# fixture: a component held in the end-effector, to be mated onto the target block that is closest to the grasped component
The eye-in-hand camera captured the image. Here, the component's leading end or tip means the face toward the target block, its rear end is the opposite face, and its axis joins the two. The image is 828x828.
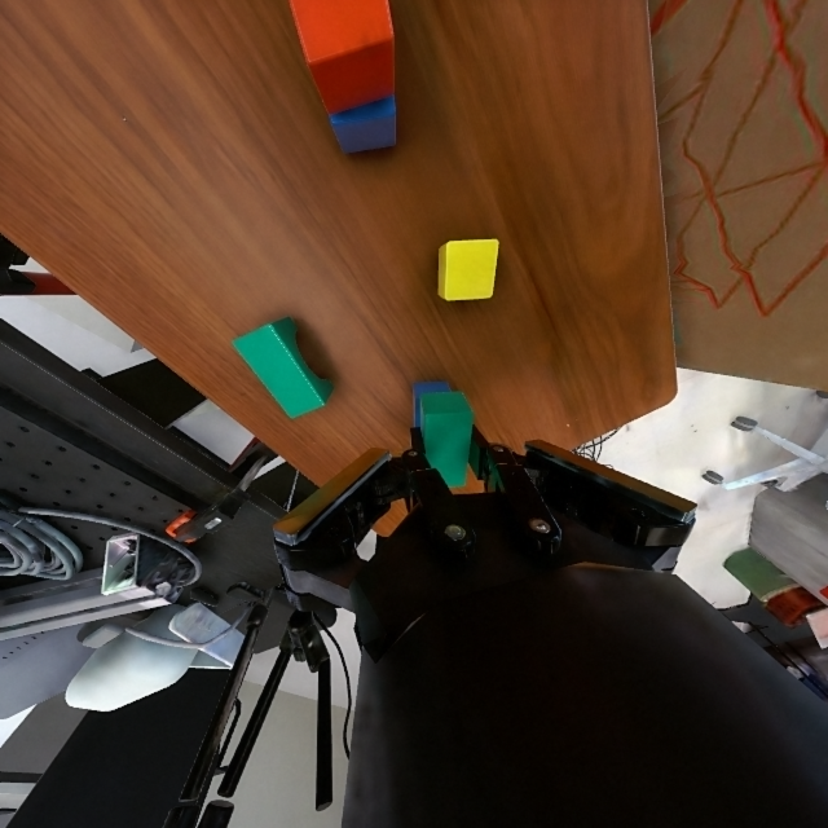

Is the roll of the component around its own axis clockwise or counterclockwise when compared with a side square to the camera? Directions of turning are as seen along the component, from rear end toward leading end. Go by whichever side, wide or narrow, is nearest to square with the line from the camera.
clockwise

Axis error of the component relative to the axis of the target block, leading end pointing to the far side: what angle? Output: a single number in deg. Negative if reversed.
-1

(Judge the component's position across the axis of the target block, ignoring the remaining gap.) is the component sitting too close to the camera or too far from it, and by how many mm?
too close to the camera, 8 mm

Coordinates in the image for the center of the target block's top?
(433, 431)

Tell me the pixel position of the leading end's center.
(439, 428)

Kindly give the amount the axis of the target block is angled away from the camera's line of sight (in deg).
35°

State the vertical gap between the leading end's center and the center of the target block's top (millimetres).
10 mm

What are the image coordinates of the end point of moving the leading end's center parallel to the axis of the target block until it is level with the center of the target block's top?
(437, 421)
